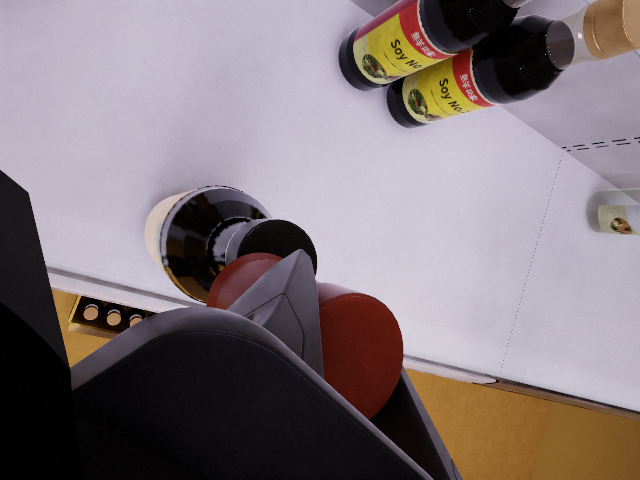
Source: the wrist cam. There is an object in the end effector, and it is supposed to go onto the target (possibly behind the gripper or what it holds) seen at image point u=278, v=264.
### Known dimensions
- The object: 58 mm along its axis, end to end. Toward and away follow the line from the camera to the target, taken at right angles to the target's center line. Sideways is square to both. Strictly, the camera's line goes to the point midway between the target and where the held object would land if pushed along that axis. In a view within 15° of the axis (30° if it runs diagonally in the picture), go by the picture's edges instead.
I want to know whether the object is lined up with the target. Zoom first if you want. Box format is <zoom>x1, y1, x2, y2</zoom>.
<zoom>80, 180, 380, 480</zoom>
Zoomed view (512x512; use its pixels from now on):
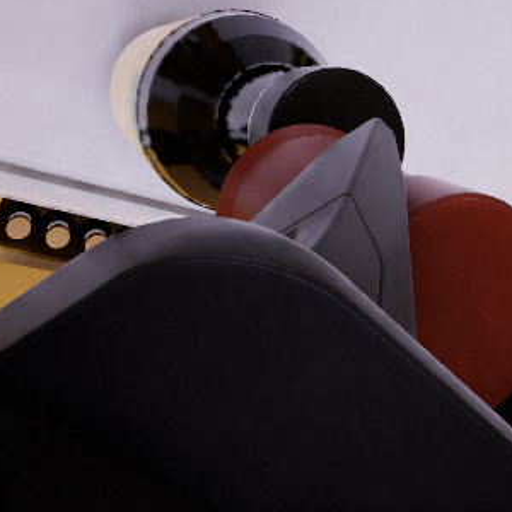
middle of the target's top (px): (339, 143)
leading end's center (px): (307, 217)
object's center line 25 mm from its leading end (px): (360, 251)
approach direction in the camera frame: [-0.44, -0.07, 0.89]
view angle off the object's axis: 26 degrees
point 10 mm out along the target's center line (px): (356, 149)
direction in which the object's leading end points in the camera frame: [-0.50, -0.10, 0.86]
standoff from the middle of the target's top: 8.2 mm
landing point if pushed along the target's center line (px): (295, 208)
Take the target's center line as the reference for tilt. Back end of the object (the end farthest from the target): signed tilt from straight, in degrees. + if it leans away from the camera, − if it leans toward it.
4°
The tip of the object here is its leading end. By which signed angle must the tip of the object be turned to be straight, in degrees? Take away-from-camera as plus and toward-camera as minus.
+4°
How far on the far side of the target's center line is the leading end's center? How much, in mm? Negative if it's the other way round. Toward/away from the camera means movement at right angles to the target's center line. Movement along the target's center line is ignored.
-2.2
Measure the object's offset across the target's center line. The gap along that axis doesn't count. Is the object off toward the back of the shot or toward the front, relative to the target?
Toward the front
